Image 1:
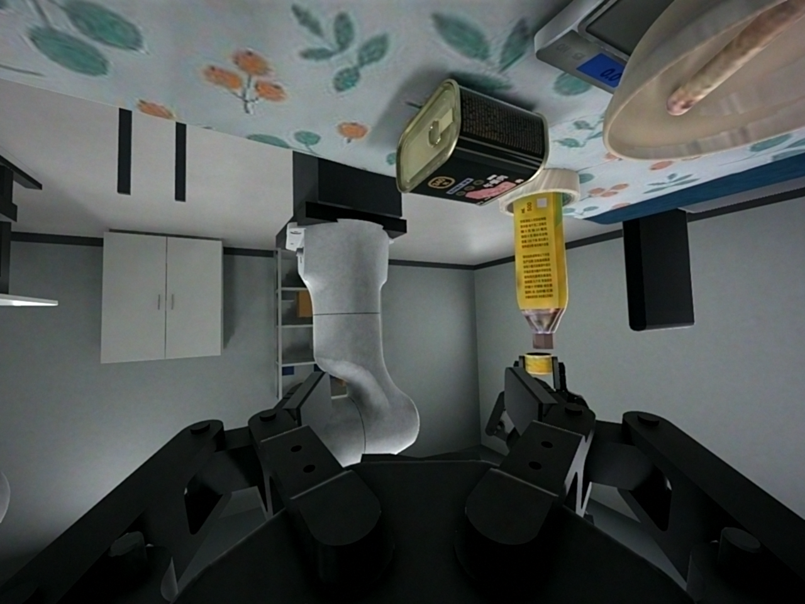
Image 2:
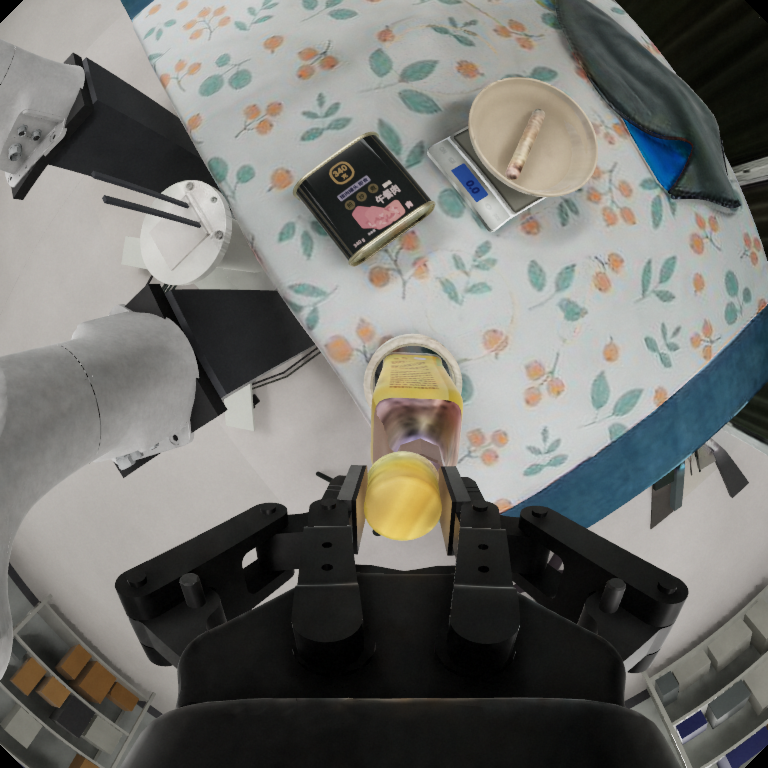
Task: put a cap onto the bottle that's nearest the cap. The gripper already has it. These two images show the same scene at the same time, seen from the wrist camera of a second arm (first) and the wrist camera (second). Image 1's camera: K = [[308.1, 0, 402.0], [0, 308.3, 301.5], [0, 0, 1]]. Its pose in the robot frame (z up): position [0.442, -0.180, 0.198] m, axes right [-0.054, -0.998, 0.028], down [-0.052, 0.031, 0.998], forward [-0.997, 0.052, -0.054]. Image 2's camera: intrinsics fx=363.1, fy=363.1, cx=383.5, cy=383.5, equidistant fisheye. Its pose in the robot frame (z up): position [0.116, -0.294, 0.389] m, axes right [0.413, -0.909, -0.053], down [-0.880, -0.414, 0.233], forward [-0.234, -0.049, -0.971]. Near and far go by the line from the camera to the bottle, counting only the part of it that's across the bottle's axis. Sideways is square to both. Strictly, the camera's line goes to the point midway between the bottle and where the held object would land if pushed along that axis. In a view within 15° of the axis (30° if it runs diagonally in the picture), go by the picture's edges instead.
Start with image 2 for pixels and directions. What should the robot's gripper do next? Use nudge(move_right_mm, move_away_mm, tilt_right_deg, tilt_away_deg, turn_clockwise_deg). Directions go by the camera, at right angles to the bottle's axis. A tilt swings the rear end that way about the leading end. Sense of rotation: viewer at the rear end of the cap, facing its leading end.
nudge(7.7, 2.1, 0, -1, 0)
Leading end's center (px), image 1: [538, 354]
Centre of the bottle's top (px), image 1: [544, 348]
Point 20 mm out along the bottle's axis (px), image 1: [545, 364]
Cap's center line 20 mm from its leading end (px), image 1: [539, 370]
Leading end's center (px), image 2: [402, 484]
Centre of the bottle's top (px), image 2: [419, 480]
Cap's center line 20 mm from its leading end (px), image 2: [402, 509]
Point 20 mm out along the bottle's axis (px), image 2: [421, 502]
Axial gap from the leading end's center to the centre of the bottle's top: 0.0071 m
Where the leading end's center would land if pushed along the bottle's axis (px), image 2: [403, 476]
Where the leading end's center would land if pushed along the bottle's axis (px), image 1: [537, 348]
